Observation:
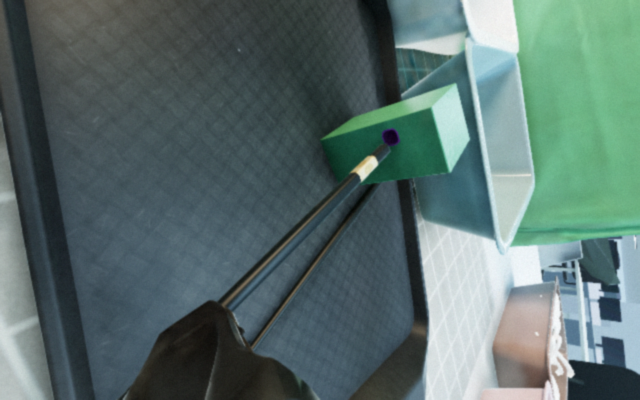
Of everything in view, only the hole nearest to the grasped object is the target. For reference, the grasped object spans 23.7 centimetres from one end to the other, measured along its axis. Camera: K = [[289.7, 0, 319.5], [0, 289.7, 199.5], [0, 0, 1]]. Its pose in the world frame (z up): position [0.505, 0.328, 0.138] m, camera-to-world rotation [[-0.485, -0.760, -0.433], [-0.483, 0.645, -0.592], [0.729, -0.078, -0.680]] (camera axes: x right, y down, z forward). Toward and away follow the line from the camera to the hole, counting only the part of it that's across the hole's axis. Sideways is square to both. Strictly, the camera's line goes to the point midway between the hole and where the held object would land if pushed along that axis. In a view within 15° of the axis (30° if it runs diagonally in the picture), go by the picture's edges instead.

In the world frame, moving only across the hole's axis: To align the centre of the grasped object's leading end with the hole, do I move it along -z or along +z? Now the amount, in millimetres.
-z, 1.7 mm
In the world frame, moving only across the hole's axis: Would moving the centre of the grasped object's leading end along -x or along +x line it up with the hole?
+x
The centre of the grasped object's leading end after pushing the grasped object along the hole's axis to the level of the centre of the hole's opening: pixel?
(393, 140)
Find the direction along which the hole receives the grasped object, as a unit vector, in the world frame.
[-0.17, -0.99, 0.00]
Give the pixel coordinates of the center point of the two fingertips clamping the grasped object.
(201, 328)
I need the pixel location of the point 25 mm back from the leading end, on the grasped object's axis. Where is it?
(365, 167)
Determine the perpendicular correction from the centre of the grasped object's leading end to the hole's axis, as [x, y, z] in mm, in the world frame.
[2.2, -0.4, -1.7]
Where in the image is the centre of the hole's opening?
(390, 137)
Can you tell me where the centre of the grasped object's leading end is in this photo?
(385, 148)
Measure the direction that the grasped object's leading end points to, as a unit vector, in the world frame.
[-0.11, -0.99, 0.08]
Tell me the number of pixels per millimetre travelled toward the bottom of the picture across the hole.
1.5
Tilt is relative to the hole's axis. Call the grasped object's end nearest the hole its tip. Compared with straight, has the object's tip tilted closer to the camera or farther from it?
Closer to the camera.
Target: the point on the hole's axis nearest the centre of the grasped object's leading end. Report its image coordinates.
(381, 145)
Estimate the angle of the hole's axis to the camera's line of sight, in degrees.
31 degrees
